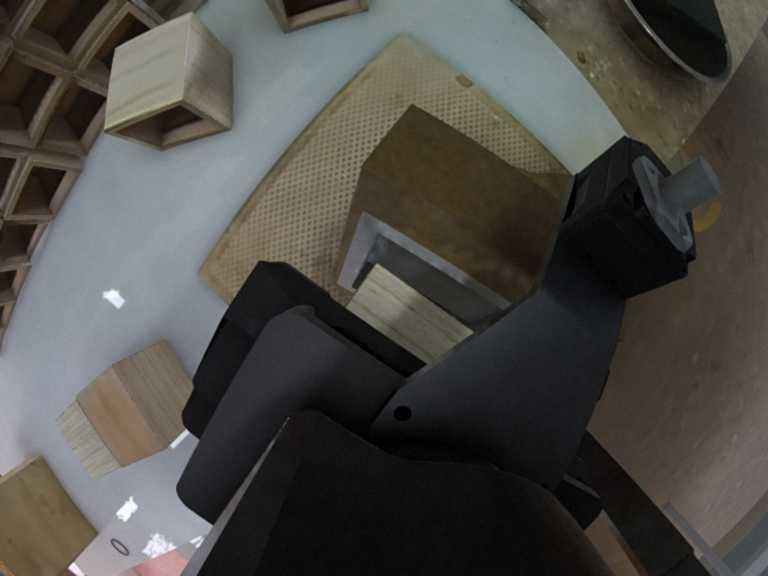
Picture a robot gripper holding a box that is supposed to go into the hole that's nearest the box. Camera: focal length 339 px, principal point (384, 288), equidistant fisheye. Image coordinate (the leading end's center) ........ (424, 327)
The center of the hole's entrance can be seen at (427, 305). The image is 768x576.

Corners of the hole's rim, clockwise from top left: (378, 232), (532, 329), (457, 349), (351, 286)
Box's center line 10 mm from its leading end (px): (414, 342)
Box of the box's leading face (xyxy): [353, 261, 521, 367]
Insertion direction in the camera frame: [0.46, -0.82, 0.35]
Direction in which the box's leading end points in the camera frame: [0.54, -0.79, 0.30]
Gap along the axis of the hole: 11.5 mm
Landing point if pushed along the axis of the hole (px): (432, 310)
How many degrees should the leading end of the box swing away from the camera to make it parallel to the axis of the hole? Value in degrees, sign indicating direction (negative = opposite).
+2.1
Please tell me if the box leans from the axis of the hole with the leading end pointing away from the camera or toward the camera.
Toward
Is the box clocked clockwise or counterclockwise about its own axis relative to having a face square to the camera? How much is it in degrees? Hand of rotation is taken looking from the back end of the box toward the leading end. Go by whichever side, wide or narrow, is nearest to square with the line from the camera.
Clockwise, 12.3 degrees
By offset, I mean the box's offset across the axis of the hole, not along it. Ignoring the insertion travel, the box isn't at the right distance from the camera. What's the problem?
It's too far from the camera.
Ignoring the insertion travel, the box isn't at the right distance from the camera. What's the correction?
Bring it closer to the camera.
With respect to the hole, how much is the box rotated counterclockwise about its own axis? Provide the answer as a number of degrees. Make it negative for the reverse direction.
-0.5
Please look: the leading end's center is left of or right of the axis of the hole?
Right
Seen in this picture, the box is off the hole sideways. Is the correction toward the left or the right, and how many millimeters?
Toward the left, 3.6 mm
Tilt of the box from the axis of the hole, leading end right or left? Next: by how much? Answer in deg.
Right, 5.1 degrees
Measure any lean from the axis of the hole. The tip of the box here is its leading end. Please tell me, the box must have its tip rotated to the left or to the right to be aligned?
To the left.
